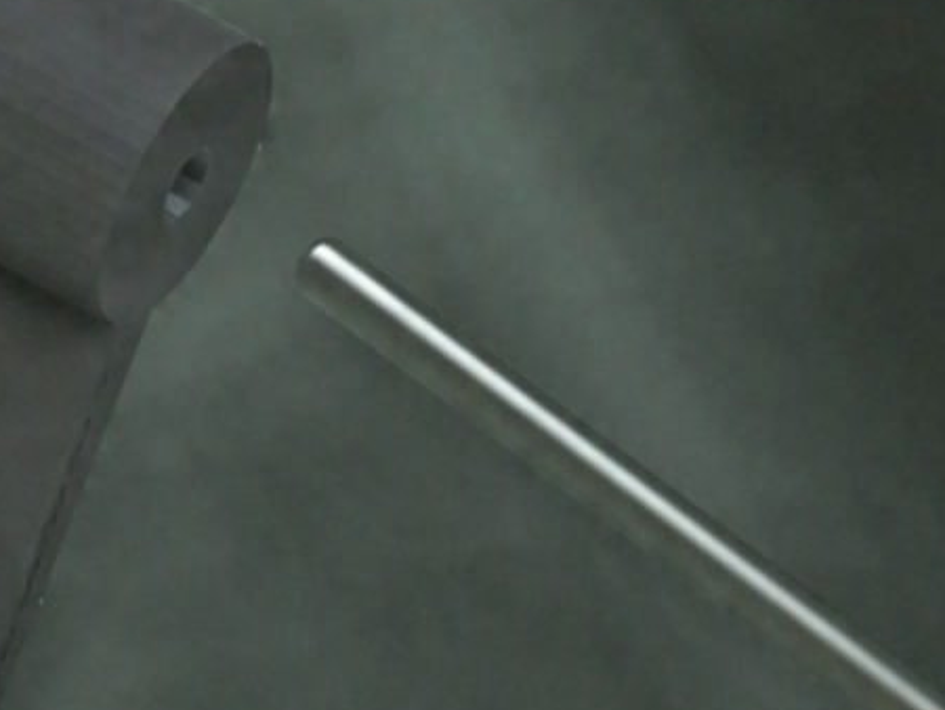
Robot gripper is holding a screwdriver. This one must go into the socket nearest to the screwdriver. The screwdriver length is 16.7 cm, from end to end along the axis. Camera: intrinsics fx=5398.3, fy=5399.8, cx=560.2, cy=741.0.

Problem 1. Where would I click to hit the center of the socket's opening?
[187, 184]
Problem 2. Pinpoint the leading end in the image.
[310, 259]
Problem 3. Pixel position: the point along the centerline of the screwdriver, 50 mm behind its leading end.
[840, 652]
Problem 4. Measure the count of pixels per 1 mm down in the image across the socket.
14.4
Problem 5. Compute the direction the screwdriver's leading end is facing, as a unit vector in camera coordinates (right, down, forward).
[-0.74, -0.56, 0.37]
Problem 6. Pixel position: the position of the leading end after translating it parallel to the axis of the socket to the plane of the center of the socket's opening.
[226, 213]
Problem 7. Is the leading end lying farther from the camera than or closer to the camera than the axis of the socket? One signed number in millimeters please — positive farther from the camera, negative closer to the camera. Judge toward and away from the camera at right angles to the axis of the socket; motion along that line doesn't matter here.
10.8
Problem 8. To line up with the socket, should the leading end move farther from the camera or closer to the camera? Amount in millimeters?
Closer, 10.8 mm
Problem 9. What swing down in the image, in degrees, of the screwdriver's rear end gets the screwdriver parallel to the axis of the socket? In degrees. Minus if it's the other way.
-7
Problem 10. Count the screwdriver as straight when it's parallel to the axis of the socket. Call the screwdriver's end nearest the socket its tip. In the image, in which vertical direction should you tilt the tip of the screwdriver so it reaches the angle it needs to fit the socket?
Down
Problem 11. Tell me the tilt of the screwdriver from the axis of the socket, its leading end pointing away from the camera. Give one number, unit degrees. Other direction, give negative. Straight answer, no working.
10
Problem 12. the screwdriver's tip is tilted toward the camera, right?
no
